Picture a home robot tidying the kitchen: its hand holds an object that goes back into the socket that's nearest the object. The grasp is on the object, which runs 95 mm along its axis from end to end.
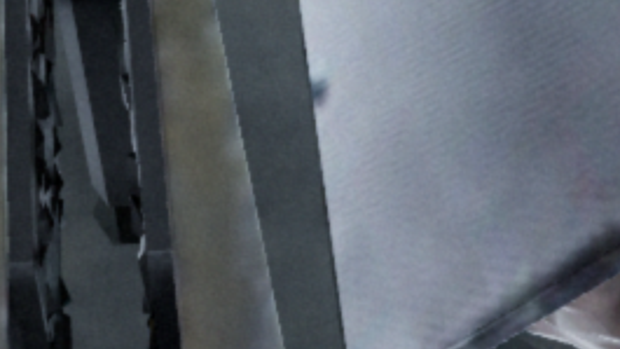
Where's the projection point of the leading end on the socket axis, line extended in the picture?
(131, 206)
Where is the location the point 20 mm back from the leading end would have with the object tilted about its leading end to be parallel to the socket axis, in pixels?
(110, 97)
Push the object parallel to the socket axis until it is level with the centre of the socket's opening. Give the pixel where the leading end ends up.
(124, 186)
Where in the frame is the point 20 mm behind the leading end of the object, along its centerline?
(109, 100)
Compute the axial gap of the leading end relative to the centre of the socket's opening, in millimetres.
0.9 mm
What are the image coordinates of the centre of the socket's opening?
(132, 210)
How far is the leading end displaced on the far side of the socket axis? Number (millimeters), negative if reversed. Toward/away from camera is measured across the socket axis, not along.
3.4
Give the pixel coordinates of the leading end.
(123, 182)
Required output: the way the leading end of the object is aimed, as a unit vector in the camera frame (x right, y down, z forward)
[0.17, 0.58, 0.79]
